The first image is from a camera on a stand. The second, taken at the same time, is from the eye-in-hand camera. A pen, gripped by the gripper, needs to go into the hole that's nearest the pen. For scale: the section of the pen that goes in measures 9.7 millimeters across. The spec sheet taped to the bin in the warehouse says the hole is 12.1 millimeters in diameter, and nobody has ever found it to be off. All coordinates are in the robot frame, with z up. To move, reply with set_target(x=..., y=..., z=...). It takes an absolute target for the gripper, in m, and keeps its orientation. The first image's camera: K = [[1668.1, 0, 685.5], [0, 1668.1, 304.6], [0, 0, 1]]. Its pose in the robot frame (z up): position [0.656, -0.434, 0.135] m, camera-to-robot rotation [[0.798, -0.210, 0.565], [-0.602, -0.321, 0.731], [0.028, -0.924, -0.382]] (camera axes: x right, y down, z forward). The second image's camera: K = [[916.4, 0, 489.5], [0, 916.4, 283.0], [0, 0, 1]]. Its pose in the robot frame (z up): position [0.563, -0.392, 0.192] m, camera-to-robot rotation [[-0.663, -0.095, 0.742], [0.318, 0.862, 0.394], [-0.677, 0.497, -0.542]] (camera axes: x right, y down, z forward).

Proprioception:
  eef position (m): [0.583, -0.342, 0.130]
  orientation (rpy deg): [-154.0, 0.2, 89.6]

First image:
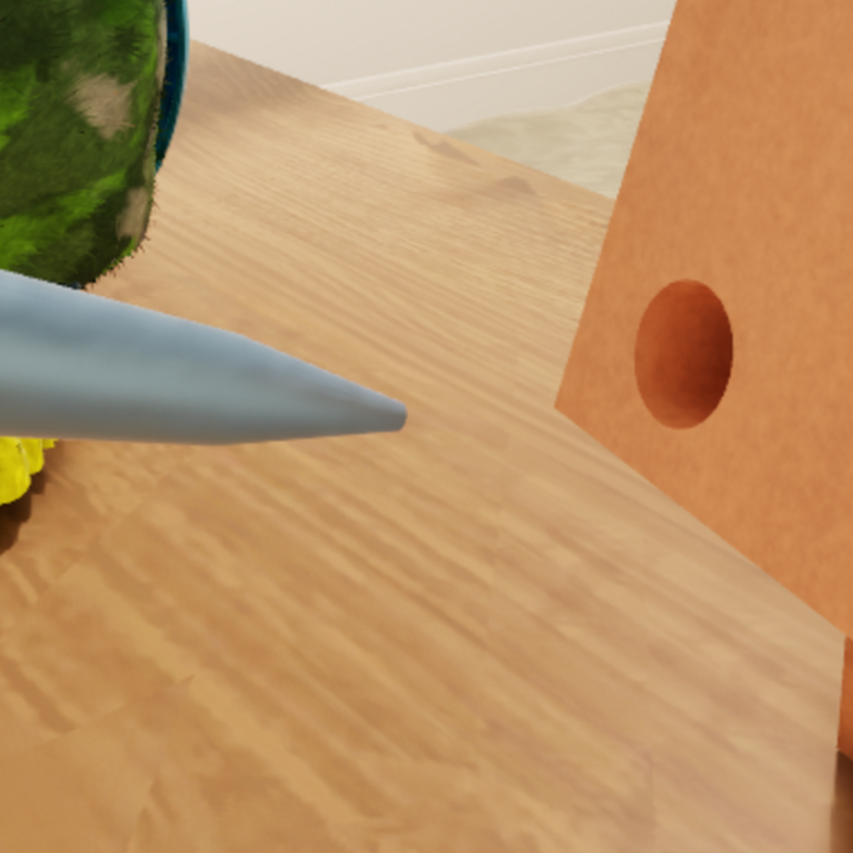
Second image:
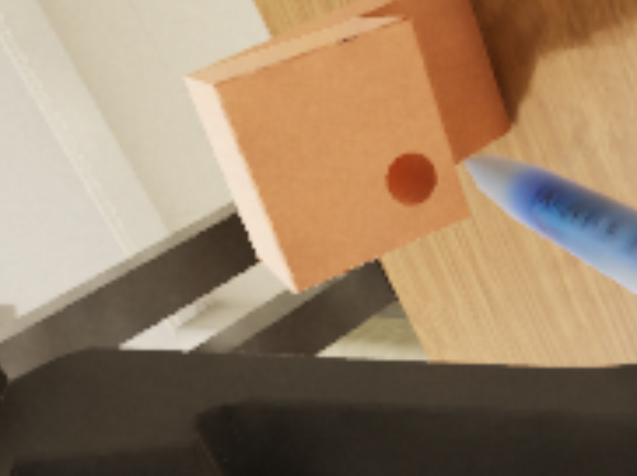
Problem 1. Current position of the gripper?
[0.583, -0.342, 0.130]

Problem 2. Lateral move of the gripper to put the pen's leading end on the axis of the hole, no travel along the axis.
set_target(x=0.584, y=-0.336, z=0.134)
